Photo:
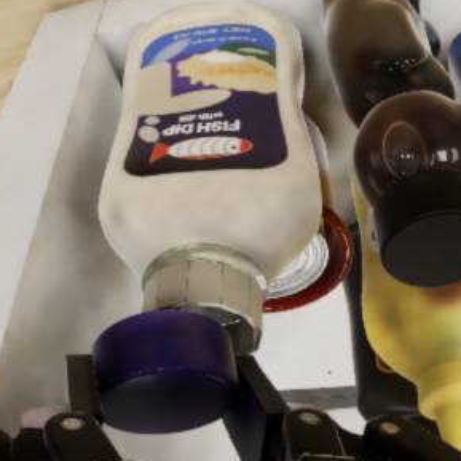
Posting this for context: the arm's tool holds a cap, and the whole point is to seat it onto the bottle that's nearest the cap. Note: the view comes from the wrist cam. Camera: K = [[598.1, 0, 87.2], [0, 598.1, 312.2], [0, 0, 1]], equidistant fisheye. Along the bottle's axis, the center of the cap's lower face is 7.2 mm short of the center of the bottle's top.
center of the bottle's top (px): (200, 336)
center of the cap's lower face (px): (160, 350)
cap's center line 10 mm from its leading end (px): (163, 381)
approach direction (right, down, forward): [0.16, -0.84, 0.52]
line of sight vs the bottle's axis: 59 degrees
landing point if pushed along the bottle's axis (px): (162, 328)
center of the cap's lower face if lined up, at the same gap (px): (198, 358)

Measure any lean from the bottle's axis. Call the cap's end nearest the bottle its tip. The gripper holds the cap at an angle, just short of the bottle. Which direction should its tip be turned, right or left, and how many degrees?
Right, 11 degrees

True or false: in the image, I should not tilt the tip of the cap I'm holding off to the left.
True

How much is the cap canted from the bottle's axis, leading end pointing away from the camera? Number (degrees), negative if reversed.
1

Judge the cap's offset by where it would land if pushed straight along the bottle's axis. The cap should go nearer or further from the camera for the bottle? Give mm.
Further, 2.8 mm.

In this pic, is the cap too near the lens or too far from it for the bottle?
Too near
